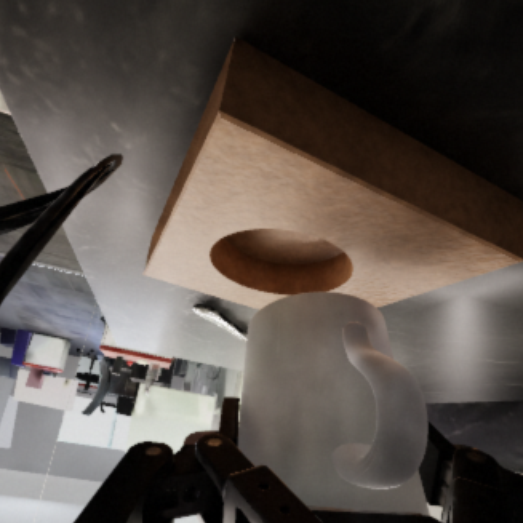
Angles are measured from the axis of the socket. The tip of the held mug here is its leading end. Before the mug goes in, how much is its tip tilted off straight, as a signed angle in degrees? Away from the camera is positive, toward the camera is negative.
+14°
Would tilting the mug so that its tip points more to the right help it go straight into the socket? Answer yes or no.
yes
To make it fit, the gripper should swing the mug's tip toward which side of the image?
Right
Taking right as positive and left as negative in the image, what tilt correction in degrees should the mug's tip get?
7°
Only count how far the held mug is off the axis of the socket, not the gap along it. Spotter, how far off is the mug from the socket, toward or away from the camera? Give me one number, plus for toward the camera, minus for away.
-5.0 mm
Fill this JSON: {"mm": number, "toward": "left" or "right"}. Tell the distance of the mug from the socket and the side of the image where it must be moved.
{"mm": 20.6, "toward": "left"}
